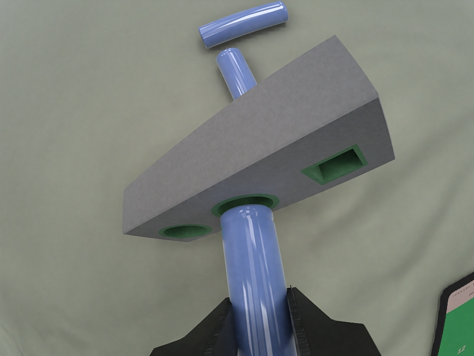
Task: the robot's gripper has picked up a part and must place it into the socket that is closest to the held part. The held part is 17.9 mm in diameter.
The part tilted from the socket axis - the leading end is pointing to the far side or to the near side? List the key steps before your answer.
If it were straight, the part would be seen about 73° from end-on
It's seen about 70° from end-on
Its tail end leans 73 - 70 = 3° to the near side, so its leading end points to the far side
Final answer: Far side

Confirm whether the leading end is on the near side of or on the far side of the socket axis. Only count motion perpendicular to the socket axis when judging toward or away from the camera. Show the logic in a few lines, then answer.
Leading end at (245, 213), socket at (245, 207)
Gap along the axis ≈ 2.9 mm
Pushed straight in, it lands at (244, 205)
Its miss has a component of 2.2 px to the near side
Scale that way ≈ 0.92 px/mm
Offset = 2.2 / 0.92 = 2.4 mm
Final answer: Near side

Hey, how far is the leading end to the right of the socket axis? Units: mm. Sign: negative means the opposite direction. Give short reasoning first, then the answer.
Leading end at (245, 213), socket at (245, 207)
Gap along the axis ≈ 2.9 mm
Pushed straight in, it lands at (244, 205)
Its miss has a component of 0.6 px left
Scale that way ≈ 2.84 px/mm
Offset = 0.6 / 2.84 = 0.2 mm
Final answer: -0.2
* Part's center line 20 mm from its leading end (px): (254, 271)
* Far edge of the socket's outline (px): (246, 215)
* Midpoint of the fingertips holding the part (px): (260, 297)
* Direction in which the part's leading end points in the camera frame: [-0.13, -0.86, 0.49]
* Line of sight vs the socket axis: 71°
